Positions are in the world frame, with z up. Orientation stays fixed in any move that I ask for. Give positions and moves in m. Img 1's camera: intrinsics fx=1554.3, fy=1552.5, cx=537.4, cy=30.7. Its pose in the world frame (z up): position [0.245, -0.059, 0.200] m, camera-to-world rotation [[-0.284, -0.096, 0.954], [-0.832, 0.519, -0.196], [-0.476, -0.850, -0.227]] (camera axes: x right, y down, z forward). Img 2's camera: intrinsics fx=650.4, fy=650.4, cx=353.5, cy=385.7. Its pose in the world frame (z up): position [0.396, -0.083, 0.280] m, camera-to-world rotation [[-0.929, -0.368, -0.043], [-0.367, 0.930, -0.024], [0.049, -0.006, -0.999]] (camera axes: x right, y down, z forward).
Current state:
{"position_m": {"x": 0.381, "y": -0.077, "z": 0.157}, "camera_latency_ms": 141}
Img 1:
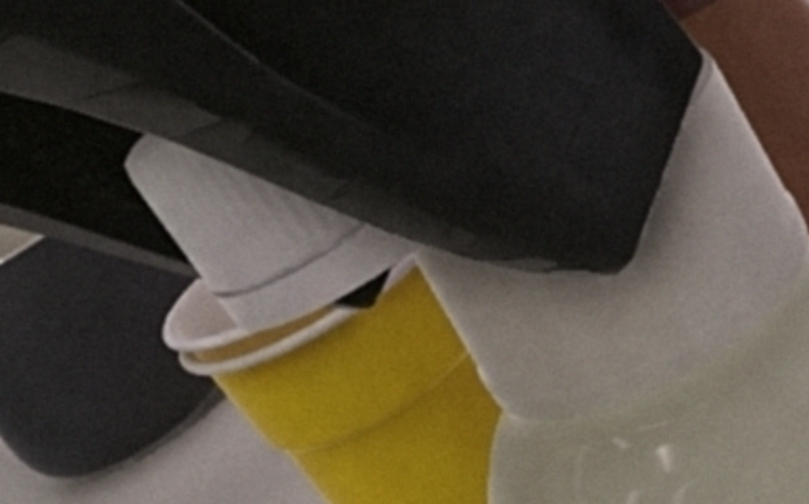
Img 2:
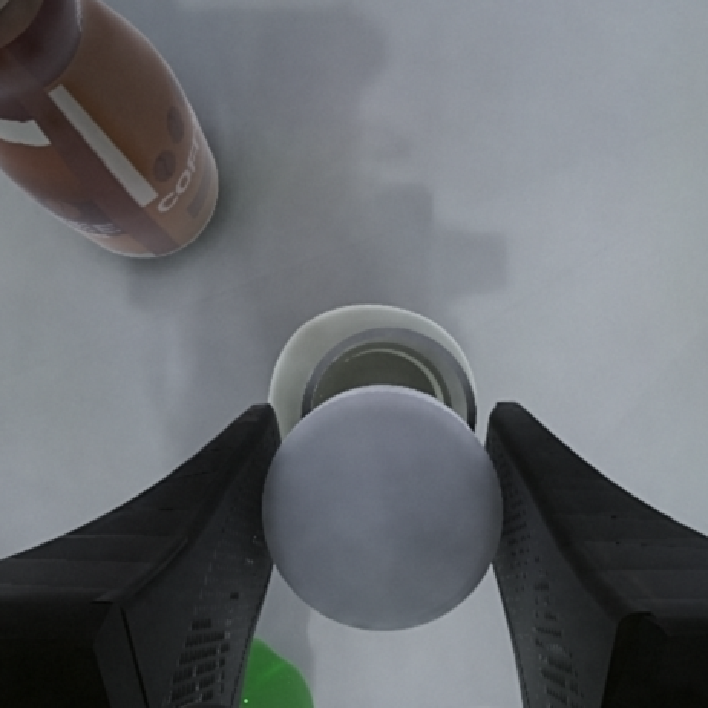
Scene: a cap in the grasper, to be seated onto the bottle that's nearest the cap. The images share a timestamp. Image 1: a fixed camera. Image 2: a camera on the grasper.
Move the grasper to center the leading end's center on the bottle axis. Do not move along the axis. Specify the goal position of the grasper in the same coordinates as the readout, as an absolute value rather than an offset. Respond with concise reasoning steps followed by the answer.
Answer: Now at {"x": 0.381, "y": -0.077, "z": 0.157}
Move by {"x": 0.004, "y": -0.013, "z": 0.000}
x: 0.381 + 0.004 = 0.385
y: -0.077 - 0.013 = -0.090
z: 0.157 + 0.000 = 0.157
Answer: {"x": 0.385, "y": -0.090, "z": 0.157}
